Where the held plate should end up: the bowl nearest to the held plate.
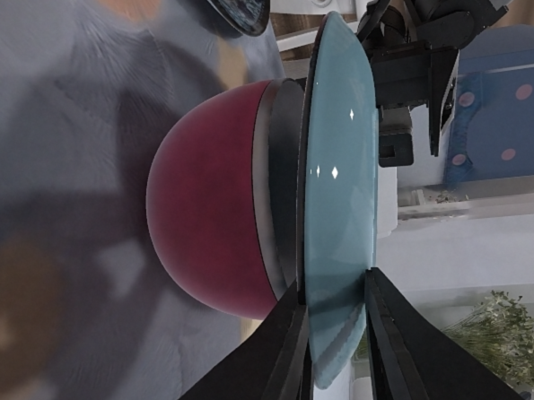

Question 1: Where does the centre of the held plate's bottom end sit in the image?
[339, 194]
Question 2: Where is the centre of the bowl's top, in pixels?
[311, 195]
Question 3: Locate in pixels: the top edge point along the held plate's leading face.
[342, 43]
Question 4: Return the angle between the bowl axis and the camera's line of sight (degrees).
77 degrees
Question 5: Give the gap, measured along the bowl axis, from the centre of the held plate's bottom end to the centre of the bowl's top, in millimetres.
13.9 mm
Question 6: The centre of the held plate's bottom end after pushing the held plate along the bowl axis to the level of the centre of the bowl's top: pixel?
[315, 196]
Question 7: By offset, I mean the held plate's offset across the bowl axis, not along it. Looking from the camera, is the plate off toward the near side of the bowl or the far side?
Far side
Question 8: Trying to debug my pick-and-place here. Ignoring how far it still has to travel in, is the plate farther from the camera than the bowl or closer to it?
Farther
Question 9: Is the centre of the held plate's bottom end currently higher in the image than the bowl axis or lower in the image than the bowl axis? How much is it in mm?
lower, 1.0 mm
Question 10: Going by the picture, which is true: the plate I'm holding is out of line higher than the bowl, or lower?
lower
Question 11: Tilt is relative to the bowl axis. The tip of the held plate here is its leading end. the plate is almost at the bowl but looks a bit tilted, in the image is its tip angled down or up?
its tip is angled up.
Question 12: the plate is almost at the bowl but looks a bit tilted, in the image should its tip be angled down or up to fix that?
its tip should be angled down.
